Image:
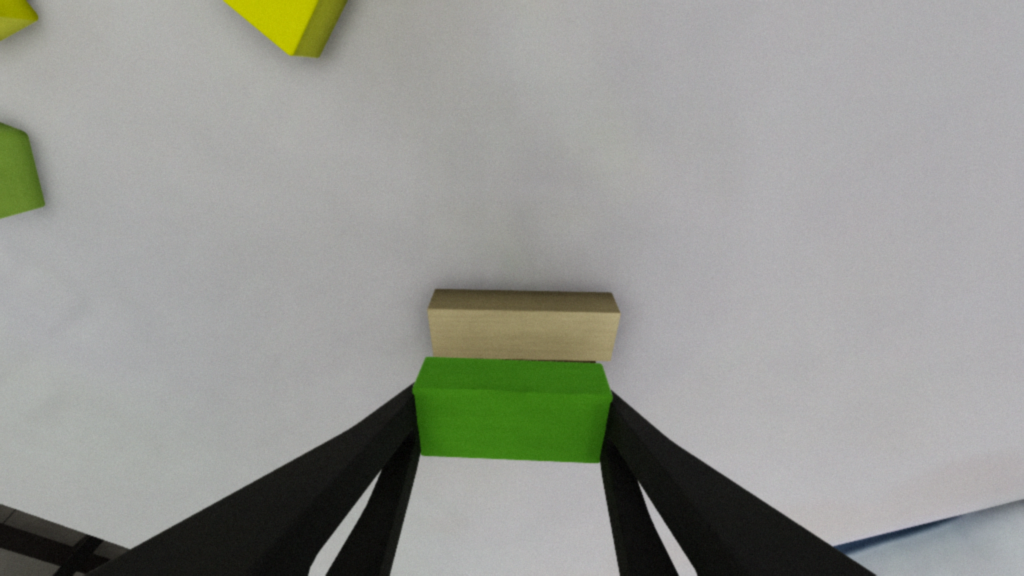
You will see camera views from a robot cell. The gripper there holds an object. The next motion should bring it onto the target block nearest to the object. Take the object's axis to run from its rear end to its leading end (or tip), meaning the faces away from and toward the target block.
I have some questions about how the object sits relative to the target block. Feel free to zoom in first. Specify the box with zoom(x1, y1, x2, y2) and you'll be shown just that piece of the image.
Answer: zoom(380, 180, 750, 550)
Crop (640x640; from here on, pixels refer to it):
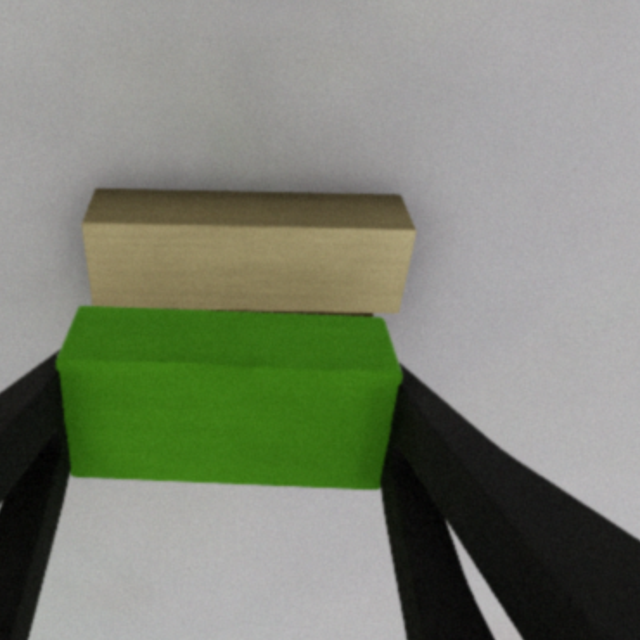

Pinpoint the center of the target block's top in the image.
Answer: (247, 270)

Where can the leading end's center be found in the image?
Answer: (228, 368)

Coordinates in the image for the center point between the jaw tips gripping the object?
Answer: (228, 379)

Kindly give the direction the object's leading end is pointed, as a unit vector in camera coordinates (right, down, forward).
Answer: [0.03, -0.43, 0.90]

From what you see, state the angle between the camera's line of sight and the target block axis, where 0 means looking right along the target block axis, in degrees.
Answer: 39

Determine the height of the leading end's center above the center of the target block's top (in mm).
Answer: 25.8

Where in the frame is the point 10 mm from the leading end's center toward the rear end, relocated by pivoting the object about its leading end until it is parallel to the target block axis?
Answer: (228, 412)

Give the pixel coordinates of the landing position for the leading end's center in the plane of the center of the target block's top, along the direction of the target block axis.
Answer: (230, 280)

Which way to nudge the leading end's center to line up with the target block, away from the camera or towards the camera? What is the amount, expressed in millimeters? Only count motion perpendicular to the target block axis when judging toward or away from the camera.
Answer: 2.9 mm towards

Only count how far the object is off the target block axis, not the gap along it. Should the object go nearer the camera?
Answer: Yes

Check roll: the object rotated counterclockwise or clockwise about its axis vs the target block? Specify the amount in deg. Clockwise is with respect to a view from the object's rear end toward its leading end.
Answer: 0°

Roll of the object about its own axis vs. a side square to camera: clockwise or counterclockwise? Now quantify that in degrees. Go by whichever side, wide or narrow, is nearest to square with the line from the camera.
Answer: 0°

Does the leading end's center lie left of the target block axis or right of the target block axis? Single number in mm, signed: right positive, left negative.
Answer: -3.8

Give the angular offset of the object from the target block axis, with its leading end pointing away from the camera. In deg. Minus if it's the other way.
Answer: +6

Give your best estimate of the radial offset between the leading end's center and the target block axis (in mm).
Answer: 4.8
